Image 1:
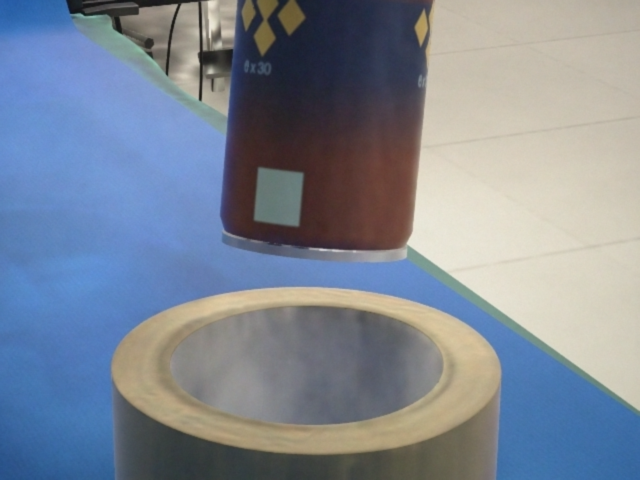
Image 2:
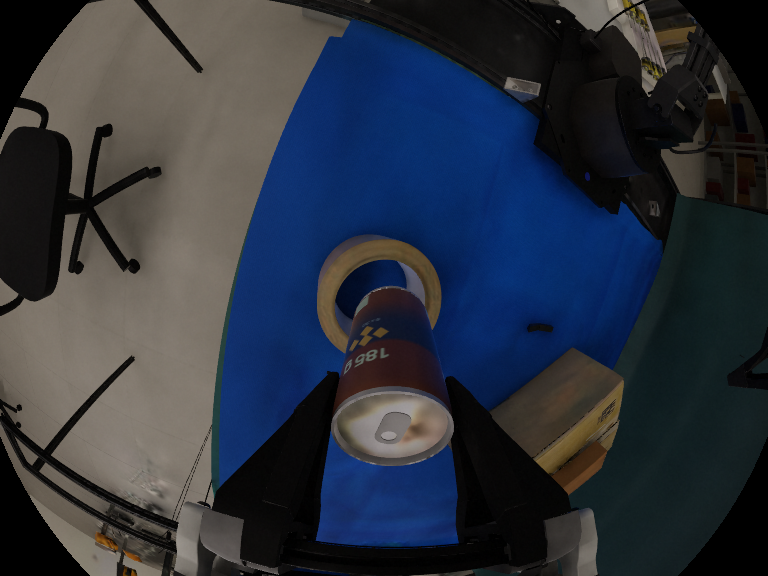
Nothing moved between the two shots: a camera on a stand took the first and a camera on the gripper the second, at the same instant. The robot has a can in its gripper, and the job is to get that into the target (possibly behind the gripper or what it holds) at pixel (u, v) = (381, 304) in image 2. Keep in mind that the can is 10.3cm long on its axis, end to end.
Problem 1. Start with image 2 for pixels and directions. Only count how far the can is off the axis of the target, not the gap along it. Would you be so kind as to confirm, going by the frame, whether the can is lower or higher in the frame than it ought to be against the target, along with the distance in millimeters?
Higher, 1 mm

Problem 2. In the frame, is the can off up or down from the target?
up

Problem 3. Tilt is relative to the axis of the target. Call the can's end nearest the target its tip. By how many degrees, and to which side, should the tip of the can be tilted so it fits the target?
13° to the left

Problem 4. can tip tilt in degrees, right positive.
13

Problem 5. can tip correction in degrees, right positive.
-13

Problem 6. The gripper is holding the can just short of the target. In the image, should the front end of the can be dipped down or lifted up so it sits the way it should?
down

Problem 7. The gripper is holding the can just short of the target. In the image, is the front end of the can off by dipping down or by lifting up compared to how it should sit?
up
